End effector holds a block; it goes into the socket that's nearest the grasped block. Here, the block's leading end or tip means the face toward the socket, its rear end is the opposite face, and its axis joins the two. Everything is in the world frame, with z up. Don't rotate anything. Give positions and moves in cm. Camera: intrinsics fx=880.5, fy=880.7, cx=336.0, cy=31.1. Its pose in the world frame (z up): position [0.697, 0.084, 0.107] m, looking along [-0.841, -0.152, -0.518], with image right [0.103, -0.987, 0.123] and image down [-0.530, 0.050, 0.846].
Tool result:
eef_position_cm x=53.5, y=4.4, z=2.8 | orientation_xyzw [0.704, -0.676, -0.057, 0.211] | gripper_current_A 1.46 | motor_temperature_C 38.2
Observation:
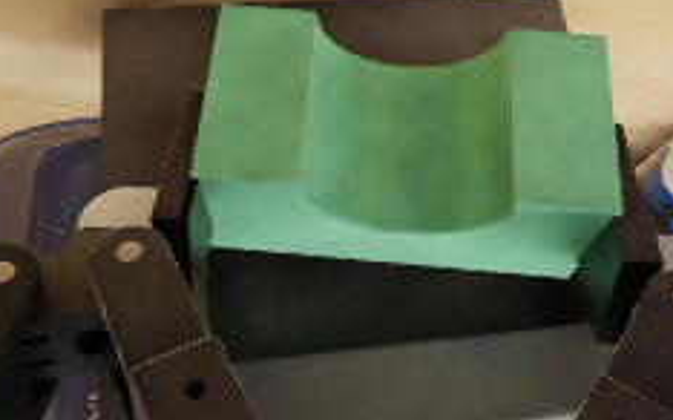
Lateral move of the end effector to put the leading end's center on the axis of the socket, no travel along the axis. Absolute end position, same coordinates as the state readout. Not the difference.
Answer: x=53.5, y=4.5, z=4.0
